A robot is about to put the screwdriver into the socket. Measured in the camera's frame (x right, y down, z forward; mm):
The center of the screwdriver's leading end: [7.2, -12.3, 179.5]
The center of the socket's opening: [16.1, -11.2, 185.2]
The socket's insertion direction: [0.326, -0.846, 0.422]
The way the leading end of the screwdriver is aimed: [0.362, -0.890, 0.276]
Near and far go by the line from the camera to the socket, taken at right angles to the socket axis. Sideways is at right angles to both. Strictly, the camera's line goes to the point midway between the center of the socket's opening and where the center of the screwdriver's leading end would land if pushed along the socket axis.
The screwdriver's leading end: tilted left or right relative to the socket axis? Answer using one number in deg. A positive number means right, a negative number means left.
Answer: 1

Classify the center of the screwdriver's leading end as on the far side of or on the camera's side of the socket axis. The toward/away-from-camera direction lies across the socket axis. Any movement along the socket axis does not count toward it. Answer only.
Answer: Camera's side

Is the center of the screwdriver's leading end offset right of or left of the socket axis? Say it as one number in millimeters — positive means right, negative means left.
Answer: -9

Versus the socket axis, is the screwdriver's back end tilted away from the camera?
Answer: Yes
